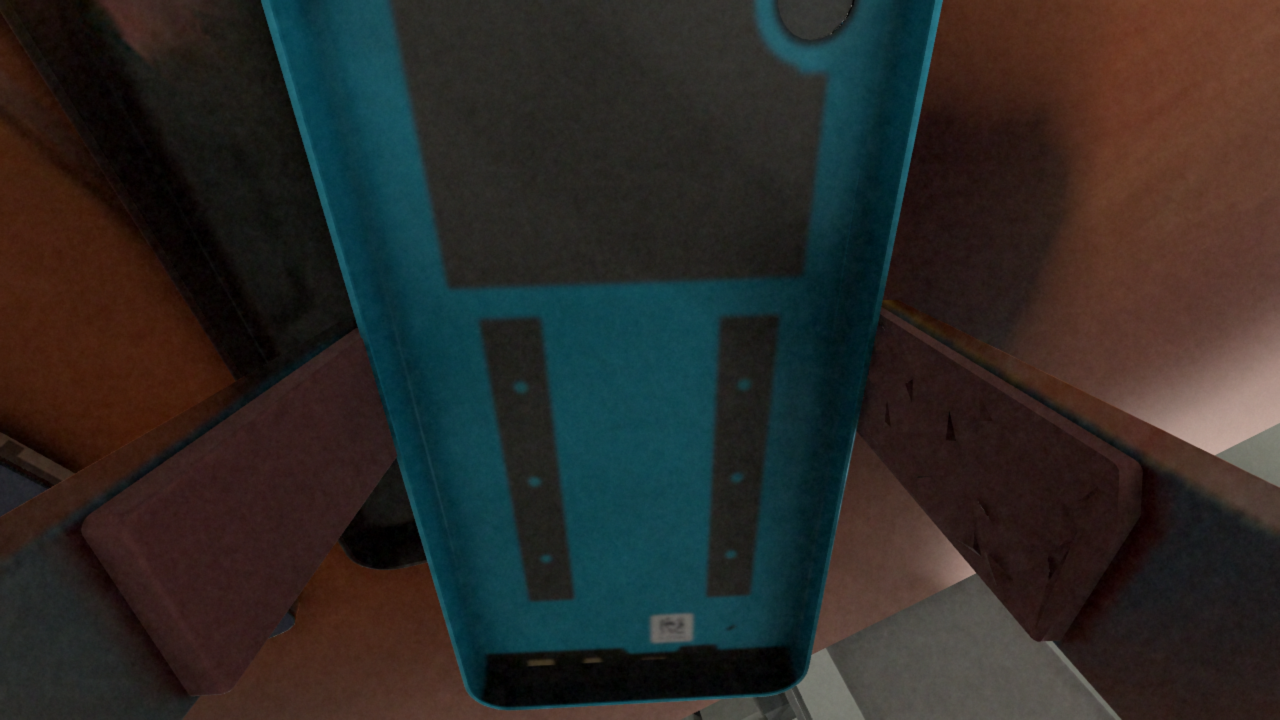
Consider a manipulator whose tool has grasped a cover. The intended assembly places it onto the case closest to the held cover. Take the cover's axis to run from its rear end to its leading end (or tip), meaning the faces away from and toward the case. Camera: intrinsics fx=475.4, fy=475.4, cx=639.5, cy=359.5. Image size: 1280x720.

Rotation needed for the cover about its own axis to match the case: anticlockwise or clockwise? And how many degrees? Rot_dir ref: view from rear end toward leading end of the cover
1° clockwise

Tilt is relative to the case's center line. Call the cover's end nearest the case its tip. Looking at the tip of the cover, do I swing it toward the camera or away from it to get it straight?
Toward

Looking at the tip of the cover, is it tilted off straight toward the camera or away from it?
Away

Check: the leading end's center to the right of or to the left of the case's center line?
right

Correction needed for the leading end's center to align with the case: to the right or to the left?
left

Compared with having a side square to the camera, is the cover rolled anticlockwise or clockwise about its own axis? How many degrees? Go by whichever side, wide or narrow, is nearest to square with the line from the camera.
1° anticlockwise

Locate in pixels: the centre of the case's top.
(441, 310)

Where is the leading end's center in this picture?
(625, 368)

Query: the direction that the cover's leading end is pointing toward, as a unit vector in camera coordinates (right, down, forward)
[-0.04, -0.42, 0.90]

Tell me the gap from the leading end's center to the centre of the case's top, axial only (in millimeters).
28

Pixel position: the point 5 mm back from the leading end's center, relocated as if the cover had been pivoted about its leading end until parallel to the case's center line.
(632, 386)

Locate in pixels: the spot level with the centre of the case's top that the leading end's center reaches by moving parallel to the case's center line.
(593, 291)
